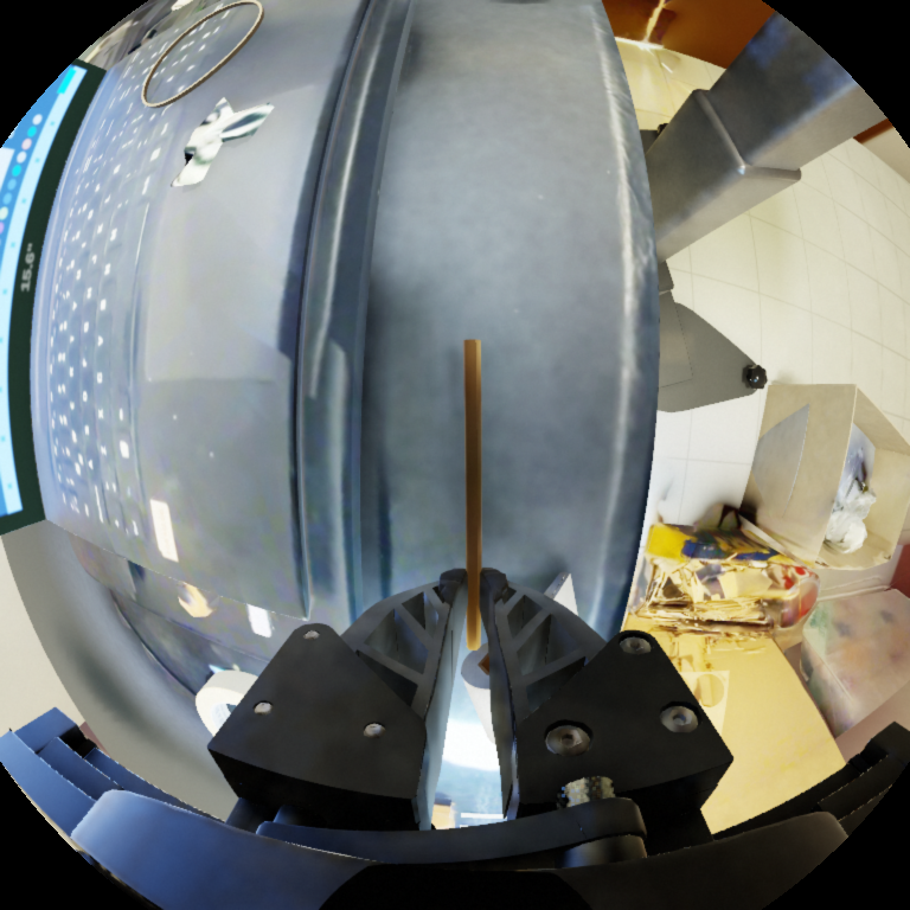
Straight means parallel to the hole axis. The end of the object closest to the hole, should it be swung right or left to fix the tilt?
It should be swung right.

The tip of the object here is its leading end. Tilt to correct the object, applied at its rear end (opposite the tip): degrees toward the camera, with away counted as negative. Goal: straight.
-3°

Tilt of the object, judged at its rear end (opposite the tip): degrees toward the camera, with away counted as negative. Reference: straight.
3°

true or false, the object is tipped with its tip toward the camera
false

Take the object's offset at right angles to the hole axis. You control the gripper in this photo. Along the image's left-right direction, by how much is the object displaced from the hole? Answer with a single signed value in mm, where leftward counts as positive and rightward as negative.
+5.9 mm

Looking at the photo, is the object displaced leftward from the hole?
Yes

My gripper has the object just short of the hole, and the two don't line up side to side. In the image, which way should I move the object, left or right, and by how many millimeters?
Right, 5.9 mm

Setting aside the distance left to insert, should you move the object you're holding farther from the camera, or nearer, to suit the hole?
Nearer
